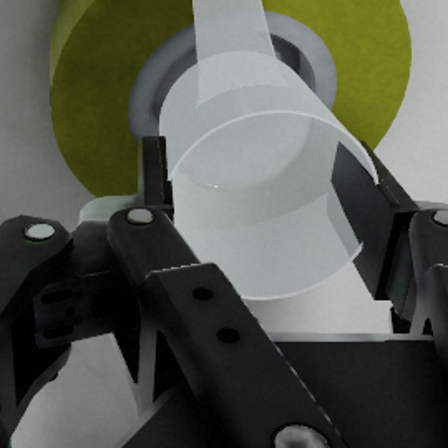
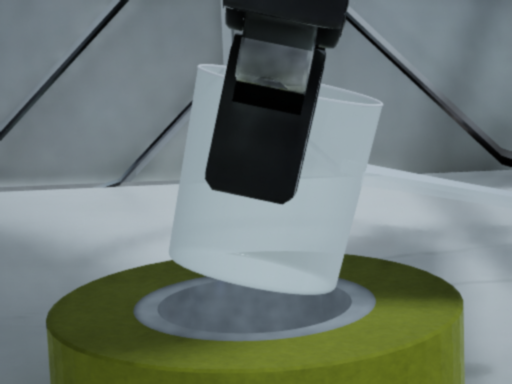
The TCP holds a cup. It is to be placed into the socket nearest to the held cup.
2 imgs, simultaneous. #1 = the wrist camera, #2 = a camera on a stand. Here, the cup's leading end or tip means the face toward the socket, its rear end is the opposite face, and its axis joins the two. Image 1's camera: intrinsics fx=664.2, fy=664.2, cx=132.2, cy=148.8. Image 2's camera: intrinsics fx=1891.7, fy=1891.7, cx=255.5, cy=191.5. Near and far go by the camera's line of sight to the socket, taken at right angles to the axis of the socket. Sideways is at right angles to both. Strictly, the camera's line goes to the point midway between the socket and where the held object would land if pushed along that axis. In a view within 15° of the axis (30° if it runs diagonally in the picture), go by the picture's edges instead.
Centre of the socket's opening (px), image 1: (232, 105)
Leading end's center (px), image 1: (235, 123)
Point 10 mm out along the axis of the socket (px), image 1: (240, 126)
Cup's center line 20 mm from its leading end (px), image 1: (247, 154)
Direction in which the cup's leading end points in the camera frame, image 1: [-0.01, -0.43, 0.90]
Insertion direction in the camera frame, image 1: [-0.11, -0.63, 0.77]
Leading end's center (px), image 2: (251, 272)
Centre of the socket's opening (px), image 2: (254, 304)
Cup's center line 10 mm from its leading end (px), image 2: (259, 234)
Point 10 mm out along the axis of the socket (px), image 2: (252, 265)
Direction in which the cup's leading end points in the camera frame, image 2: [-0.20, 0.97, 0.13]
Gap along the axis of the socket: 0.0079 m
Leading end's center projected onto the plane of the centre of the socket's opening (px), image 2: (252, 302)
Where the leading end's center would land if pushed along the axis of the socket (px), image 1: (229, 107)

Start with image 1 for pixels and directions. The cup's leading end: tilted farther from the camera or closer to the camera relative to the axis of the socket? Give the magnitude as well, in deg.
15° farther

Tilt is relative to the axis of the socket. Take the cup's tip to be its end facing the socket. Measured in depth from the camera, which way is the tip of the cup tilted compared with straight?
Away from the camera

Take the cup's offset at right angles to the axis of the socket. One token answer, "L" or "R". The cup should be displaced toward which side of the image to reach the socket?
R

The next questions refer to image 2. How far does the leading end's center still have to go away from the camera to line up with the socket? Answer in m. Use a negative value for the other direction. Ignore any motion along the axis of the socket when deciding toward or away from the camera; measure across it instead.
-0.0011
